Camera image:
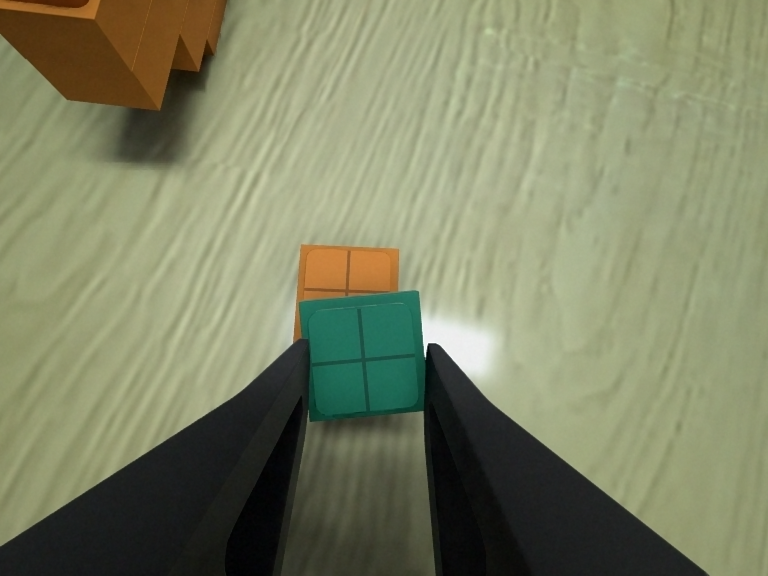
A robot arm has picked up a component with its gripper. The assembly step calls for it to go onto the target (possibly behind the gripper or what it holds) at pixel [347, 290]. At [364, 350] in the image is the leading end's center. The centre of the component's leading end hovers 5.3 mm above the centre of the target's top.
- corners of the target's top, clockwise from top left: [305, 246], [392, 250], [390, 336], [298, 333]
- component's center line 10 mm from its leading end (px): [364, 357]
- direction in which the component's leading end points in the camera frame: [-0.02, -0.02, 1.00]
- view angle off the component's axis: 9°
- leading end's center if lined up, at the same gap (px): [346, 286]
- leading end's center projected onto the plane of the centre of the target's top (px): [364, 352]
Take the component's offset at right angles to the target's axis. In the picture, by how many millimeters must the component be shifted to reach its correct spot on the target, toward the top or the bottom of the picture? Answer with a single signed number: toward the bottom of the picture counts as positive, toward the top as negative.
-18.6 mm
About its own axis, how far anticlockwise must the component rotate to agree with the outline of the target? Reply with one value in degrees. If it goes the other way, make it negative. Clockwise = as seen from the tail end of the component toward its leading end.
-7
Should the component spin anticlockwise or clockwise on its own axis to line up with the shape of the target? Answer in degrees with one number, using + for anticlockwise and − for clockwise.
-7
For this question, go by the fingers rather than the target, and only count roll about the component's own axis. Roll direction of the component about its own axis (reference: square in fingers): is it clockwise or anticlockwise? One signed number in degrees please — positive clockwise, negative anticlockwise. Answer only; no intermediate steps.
-7
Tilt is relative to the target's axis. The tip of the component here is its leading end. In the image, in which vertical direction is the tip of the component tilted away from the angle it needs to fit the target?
Up
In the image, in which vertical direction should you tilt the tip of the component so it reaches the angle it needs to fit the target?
Down
